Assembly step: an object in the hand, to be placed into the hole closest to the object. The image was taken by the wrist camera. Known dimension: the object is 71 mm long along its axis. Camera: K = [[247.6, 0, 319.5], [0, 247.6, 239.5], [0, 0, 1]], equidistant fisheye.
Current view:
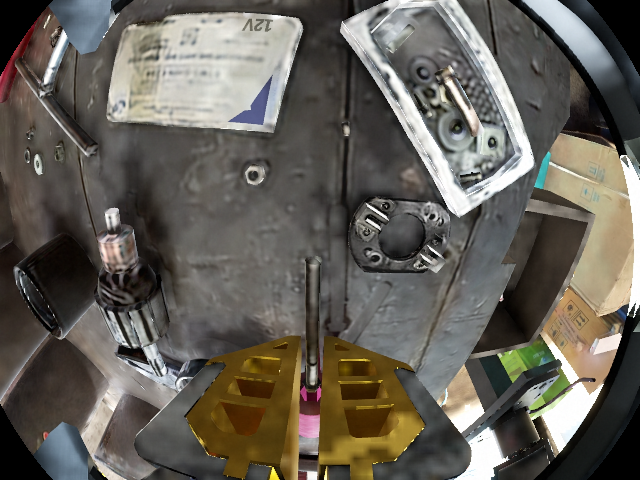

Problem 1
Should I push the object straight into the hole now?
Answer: Yes. It's lined up and straight, so guide it straight in.
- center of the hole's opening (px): (311, 392)
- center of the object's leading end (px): (311, 386)
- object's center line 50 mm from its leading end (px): (312, 311)
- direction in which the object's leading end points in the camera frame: [-0.03, 0.89, 0.45]
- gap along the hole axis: 0.5 cm
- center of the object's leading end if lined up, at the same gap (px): (311, 387)
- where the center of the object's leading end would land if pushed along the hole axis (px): (311, 391)
